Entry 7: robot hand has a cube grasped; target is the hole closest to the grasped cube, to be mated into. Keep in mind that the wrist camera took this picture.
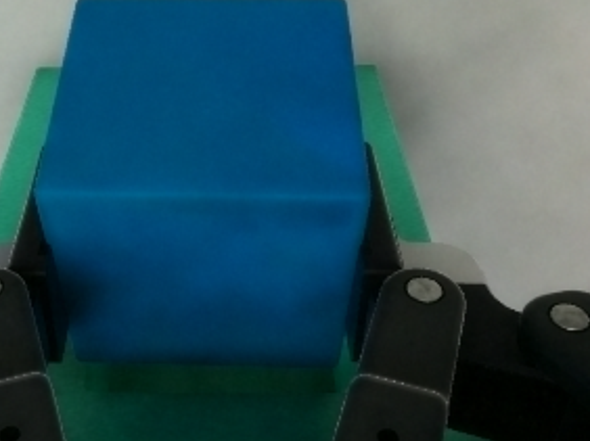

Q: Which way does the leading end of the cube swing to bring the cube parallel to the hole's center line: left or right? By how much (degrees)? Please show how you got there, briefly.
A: Leading end at [209, 263]
30 mm back along its center line: [207, 163]
If it were straight, that would be at [208, 141]
The difference has a component of 0.7 px left
At about 5.44 px/mm, that's 0.7 / 5.44 = 0.1 mm
Its back end leans asin(0.1 / 30) = 0° that way
Final answer: 0 degrees
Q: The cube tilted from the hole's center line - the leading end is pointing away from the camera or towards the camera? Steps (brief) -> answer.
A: If it were straight, the cube would be seen about 49° from end-on
It's seen about 37° from end-on
Its back end leans 49 - 37 = 12° towards the camera, so its leading end points away from the camera
Final answer: Away
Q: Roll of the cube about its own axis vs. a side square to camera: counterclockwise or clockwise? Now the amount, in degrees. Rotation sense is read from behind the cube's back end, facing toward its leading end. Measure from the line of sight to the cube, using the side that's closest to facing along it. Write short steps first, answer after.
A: Across its leading end, its midline runs from [90, 260] to [330, 265]
Square to the camera, that would run from [90, 265] to [330, 260]
So it's rolled about 3° clockwise
Final answer: Clockwise, 3 degrees
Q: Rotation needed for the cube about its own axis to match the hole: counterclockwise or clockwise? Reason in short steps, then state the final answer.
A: Across its leading end, its midline runs from [90, 260] to [330, 265]
Matched to the hole, that would run from [90, 263] to [330, 262]
So it's rolled about 2° clockwise
Final answer: Counterclockwise
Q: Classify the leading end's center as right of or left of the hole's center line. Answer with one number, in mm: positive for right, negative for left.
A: -2.4
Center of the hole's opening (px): [221, 295]
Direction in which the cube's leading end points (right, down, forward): [0.03, 0.67, 0.74]
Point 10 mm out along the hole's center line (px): [221, 260]
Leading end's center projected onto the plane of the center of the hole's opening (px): [210, 295]
